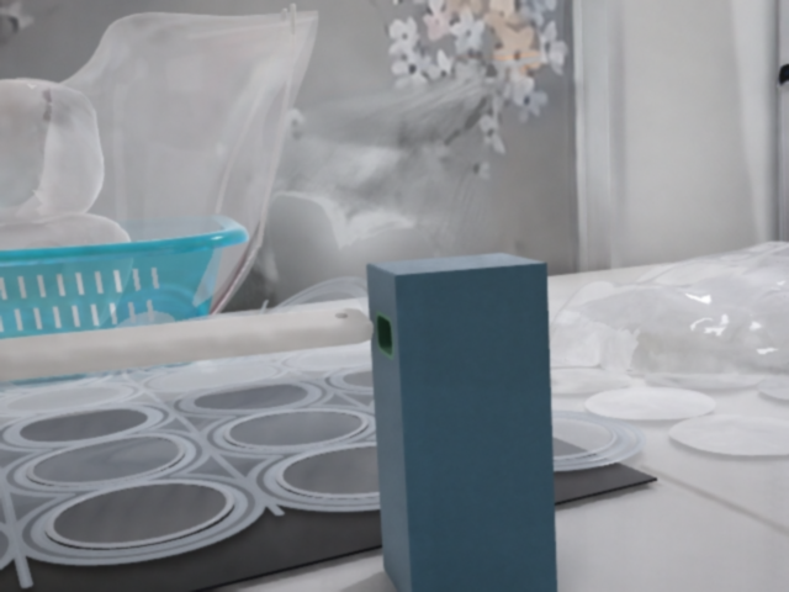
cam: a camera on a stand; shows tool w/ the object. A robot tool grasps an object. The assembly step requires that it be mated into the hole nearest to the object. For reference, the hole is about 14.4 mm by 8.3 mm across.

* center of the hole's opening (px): [384, 334]
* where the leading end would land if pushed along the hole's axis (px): [382, 322]
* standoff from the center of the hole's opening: 3.5 mm

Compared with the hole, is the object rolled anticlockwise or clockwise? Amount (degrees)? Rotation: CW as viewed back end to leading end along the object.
clockwise, 15.1°
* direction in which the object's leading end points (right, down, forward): [0.92, -0.08, 0.38]
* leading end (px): [368, 323]

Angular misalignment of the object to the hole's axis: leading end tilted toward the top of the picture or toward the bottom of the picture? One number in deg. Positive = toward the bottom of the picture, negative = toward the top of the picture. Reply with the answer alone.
-0.4

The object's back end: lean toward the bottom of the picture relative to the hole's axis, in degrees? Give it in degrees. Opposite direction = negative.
+0.4
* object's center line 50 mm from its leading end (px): [158, 344]
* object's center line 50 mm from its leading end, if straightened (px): [156, 343]

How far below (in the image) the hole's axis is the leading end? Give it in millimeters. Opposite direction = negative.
-3.0

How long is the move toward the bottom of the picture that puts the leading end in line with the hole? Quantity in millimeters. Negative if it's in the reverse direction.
+3.0

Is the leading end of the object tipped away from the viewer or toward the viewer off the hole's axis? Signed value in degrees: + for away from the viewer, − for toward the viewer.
+8.4

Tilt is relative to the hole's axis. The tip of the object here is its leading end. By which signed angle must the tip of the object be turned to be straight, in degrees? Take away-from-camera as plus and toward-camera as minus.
-8.4°
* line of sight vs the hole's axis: 77.1°

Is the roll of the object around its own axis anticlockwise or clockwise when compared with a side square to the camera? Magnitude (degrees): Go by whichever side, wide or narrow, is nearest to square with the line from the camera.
clockwise, 24.8°
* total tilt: 8.4°
